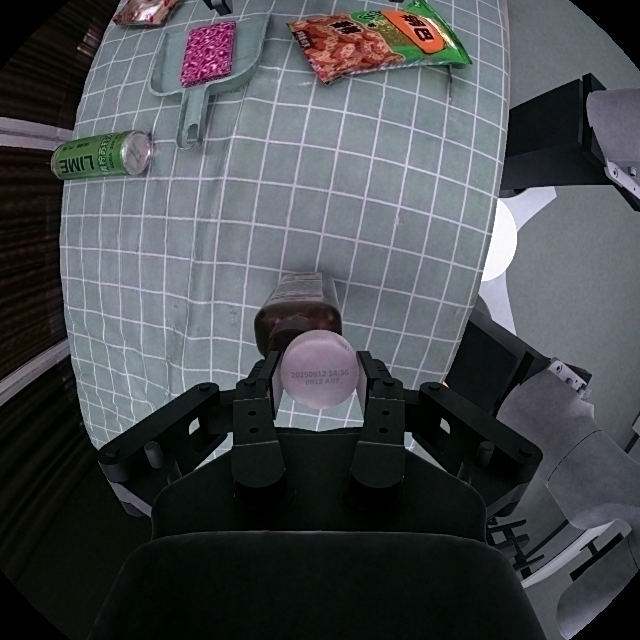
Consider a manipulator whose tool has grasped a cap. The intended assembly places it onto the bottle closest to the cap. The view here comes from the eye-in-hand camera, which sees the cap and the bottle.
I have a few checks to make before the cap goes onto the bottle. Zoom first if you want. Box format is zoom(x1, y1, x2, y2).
zoom(240, 290, 430, 480)
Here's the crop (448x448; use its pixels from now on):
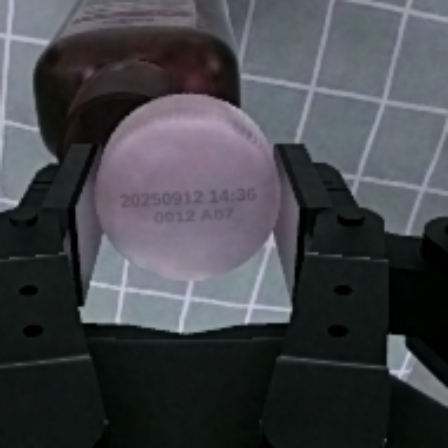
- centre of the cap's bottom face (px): (187, 176)
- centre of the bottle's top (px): (124, 156)
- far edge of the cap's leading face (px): (178, 252)
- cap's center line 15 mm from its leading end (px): (187, 203)
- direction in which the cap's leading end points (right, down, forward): [0.00, -0.24, 0.97]
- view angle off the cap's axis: 23°
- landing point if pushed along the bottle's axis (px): (188, 162)
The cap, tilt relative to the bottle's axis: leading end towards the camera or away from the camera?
away
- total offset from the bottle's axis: 15.8 mm
